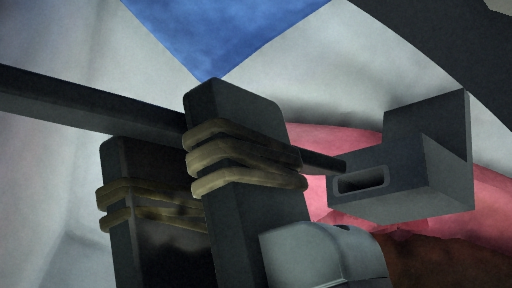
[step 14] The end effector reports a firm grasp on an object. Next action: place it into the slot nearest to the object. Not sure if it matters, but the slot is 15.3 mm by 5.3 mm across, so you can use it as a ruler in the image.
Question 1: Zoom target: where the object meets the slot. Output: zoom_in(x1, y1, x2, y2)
zoom_in(270, 90, 400, 220)
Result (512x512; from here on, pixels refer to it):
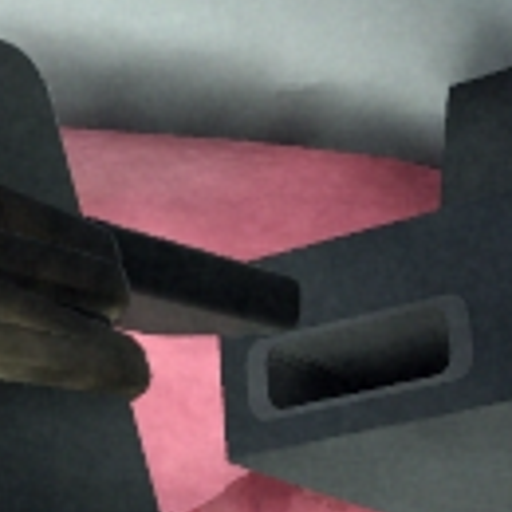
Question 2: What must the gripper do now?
Swing the object's back end 5 degrees toward the top of the picture and 5 degrees away from the viewer, pivoting on its leading end. Turn it 10 degrees anticlockwise, as seen from its back end. Move the object 1 mm toward the viewer. Then slide it straight in.
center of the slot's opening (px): (355, 358)
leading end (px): (237, 310)
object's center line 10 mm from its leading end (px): (160, 291)
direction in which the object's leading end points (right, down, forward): [0.61, 0.16, 0.77]
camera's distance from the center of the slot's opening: 16.2 cm
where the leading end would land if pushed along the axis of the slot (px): (348, 357)
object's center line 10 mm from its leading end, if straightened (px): (155, 275)
